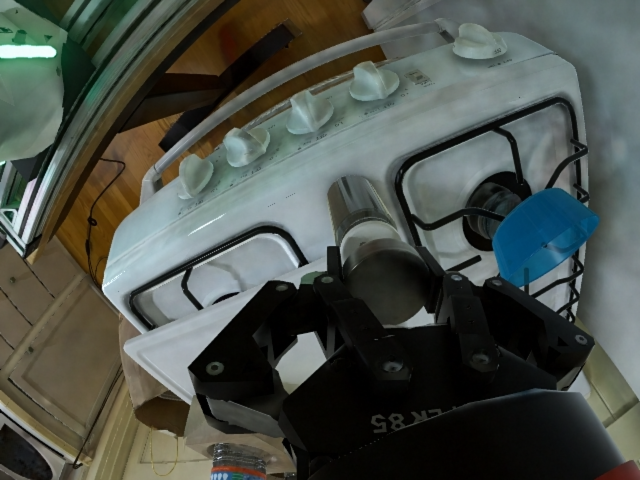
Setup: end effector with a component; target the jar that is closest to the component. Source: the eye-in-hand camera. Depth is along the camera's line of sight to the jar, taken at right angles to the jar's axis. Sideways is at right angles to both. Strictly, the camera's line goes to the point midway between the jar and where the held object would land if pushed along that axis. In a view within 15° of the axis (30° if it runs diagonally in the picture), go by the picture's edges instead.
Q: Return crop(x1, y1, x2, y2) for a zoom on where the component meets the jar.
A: crop(260, 150, 460, 350)
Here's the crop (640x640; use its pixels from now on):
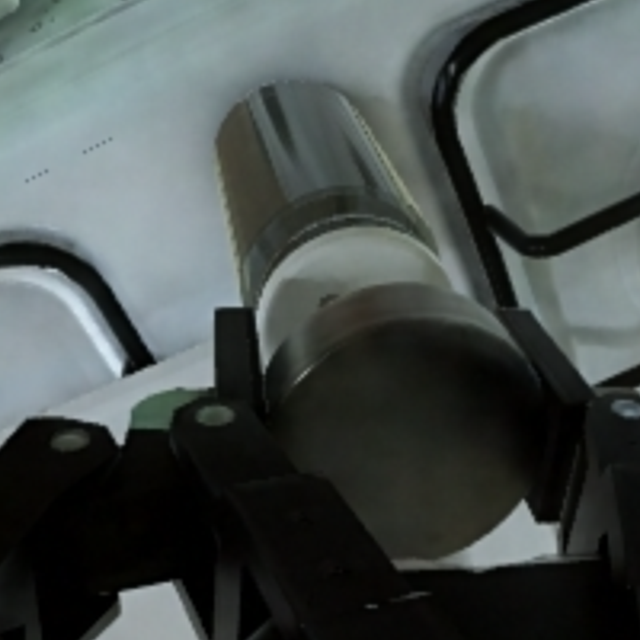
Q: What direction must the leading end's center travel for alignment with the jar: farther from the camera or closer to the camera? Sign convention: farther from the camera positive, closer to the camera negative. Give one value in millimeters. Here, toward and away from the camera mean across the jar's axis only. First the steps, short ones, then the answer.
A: Leading end at (391,407), jar at (360,330)
Gap along the axis ≈ 34.6 mm
Pushed straight on, it lands at (350,298)
Its miss has a component of 33.7 px closer to the camera
Scale that way ≈ 4.4 px/mm
Offset = 33.7 / 4.4 = 7.7 mm
=> 7.7
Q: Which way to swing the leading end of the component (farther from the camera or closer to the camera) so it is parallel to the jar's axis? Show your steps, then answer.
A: If it were straight, the component would be seen about 39° from end-on
It's seen about 32° from end-on
Its rear end leans 39 - 32 = 7° closer to the camera, so its leading end points farther from the camera
=> closer
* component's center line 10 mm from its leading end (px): (404,440)
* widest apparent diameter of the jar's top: 202 px
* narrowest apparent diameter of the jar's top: 167 px
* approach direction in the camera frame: [-0.05, -0.49, 0.87]
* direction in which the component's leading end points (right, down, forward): [-0.01, -0.38, 0.92]
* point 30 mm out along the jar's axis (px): (395,425)
